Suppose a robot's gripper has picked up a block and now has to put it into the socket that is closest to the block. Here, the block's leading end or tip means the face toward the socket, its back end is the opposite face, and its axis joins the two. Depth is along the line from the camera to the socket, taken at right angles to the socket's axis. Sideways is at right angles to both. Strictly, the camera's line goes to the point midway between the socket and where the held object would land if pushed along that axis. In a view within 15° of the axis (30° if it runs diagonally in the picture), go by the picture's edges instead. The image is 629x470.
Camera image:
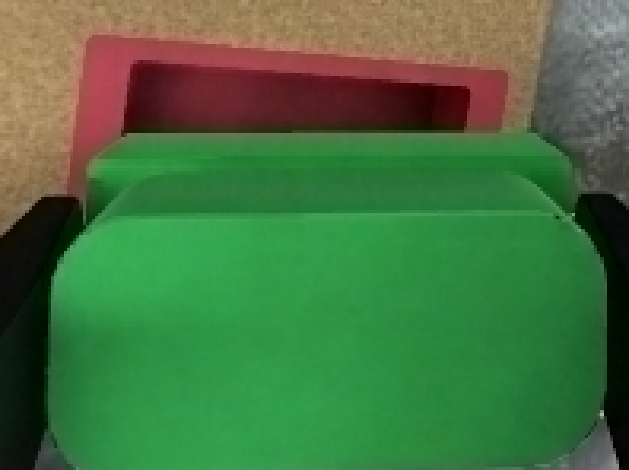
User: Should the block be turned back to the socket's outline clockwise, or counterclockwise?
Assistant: clockwise

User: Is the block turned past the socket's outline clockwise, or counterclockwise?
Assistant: counterclockwise

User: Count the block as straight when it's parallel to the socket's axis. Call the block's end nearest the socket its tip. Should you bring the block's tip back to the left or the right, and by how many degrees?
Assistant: The left, 7°

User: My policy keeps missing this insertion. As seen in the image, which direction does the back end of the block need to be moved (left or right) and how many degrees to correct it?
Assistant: Right, 7 degrees

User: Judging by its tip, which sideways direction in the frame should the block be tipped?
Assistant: Left

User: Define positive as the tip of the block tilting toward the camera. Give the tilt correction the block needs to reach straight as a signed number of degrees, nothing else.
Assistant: 15
